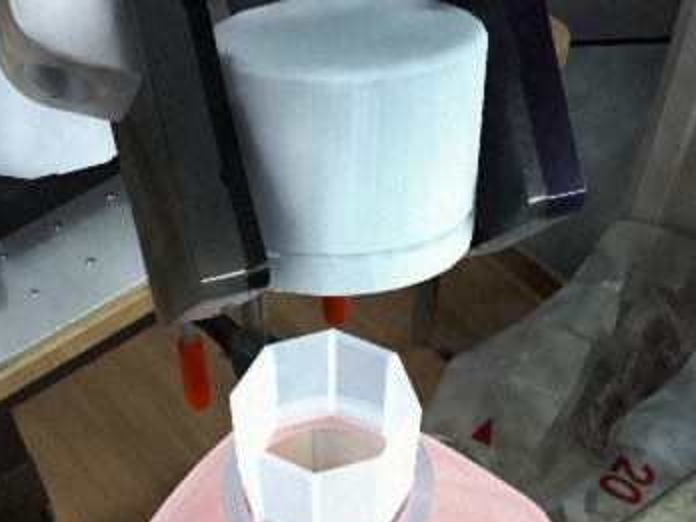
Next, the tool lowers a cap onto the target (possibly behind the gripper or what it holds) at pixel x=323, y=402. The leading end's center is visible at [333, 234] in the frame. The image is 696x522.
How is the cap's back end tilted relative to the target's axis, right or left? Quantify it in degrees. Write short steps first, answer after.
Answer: Leading end at [333, 234]
20 mm back along its center line: [337, 59]
If it were straight, that would be at [333, 93]
The difference has a component of 4.1 px right
At about 9.7 px/mm, that's 4.1 / 9.7 = 0.4 mm
Its back end leans asin(0.4 / 20) = 1° that way, so its leading end points left
Answer: 1° right
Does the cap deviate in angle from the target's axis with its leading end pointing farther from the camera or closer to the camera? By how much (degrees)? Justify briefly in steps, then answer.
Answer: Leading end at [333, 234]
20 mm back along its center line: [337, 59]
If it were straight, that would be at [333, 93]
The difference has a component of 43.4 px farther from the camera
At about 6.16 px/mm, that's 43.4 / 6.16 = 7.0 mm
Its back end leans asin(7.0 / 20) = 20° that way, so its leading end points closer to the camera
Answer: 20° closer
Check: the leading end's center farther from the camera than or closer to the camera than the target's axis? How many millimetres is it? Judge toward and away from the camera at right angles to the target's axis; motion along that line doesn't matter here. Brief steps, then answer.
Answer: Leading end at [333, 234], target at [323, 402]
Gap along the axis ≈ 30.8 mm
Pushed straight on, it lands at [332, 393]
Its miss has a component of 9.0 px farther from the camera
Scale that way ≈ 5.7 px/mm
Offset = 9.0 / 5.7 = 1.6 mm
Answer: 1.6 mm farther
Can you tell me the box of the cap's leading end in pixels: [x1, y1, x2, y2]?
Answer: [199, 182, 471, 296]
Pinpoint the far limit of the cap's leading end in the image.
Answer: [331, 182]
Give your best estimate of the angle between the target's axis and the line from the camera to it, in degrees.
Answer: 37
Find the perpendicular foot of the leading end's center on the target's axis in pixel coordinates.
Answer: [322, 244]
